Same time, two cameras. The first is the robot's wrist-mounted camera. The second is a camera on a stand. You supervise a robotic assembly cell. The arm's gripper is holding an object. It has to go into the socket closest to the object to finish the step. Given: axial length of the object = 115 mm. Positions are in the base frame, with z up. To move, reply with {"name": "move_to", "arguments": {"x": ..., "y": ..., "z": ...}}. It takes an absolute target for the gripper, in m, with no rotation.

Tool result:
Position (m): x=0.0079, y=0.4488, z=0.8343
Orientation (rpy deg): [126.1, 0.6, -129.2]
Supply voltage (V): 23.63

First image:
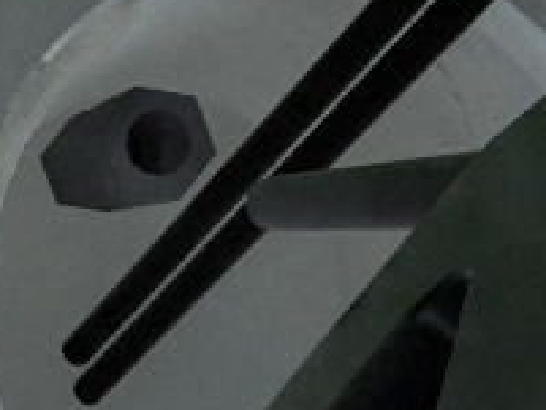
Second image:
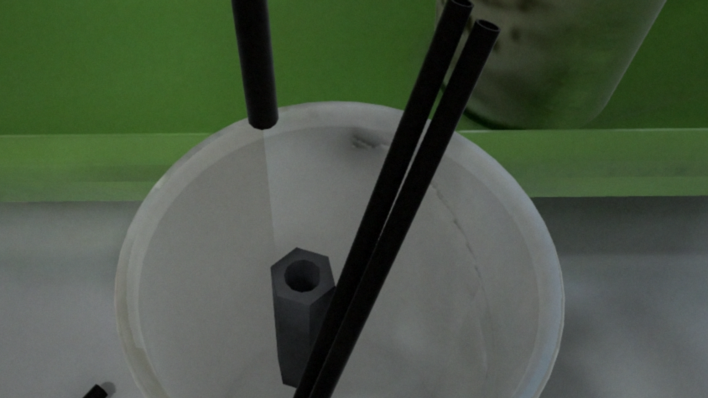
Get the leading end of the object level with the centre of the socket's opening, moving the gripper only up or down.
{"name": "move_to", "arguments": {"x": 0.0079, "y": 0.4488, "z": 0.7744}}
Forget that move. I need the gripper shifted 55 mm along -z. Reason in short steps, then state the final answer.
Now at x=0.0079, y=0.4488, z=0.8343
Move by x=0.0000, y=0.0000, z=-0.0550
x: 0.0079 + 0.0000 = 0.0079
y: 0.4488 + 0.0000 = 0.4488
z: 0.8343 - 0.0550 = 0.7793
Answer: {"name": "move_to", "arguments": {"x": 0.0079, "y": 0.4488, "z": 0.7793}}
